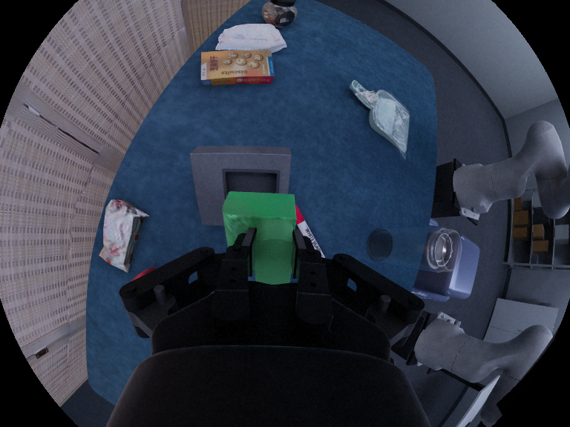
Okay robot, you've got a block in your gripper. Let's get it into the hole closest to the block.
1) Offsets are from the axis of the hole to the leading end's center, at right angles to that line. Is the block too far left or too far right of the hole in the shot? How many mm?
Right, 15.4 mm

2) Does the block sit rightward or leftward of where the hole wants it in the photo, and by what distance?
Rightward, 15.4 mm

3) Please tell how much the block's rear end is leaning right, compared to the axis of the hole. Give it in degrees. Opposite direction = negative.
-1

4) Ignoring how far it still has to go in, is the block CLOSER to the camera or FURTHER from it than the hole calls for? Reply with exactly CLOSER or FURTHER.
CLOSER

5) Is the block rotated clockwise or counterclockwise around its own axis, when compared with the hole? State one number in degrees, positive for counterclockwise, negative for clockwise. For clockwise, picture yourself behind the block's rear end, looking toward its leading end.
0

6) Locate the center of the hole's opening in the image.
(251, 196)

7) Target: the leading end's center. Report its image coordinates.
(261, 220)

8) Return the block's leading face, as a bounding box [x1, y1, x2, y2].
[228, 190, 294, 245]

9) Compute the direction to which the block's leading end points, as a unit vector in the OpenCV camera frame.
[-0.01, -0.58, 0.81]

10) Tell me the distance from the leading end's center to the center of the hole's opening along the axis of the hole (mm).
63.8

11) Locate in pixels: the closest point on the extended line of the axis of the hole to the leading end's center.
(244, 228)

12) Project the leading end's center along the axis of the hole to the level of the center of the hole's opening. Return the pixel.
(264, 189)
